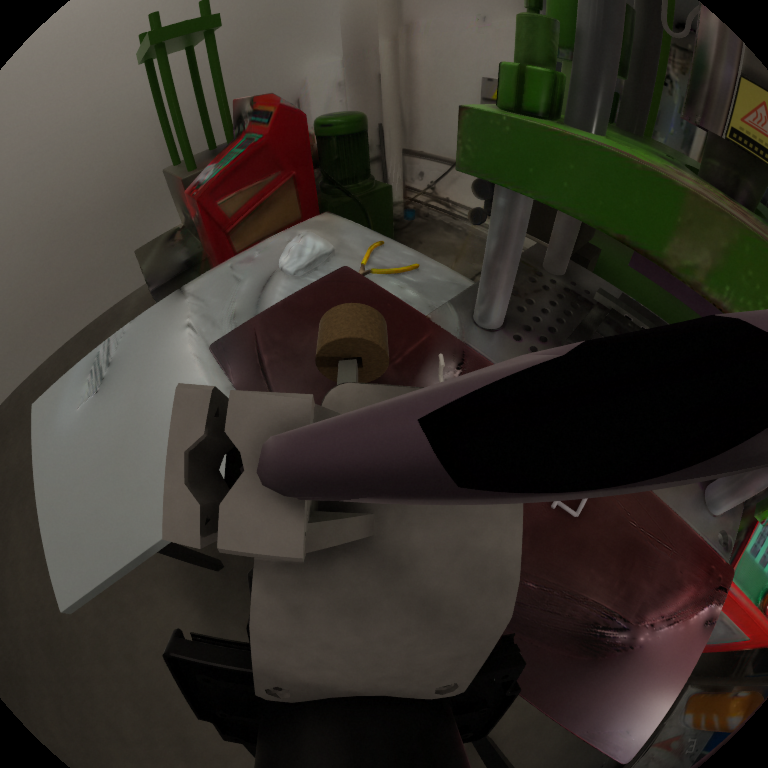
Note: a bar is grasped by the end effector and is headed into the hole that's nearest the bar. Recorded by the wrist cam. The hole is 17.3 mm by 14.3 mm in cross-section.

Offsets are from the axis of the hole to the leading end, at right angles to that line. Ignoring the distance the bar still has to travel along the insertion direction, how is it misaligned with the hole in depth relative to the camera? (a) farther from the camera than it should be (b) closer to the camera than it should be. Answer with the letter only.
b
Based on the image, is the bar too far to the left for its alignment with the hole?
Yes
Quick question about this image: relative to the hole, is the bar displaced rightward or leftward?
It's displaced leftward.
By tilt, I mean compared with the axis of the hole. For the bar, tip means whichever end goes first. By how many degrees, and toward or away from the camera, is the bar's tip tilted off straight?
14 degrees, away from the camera.
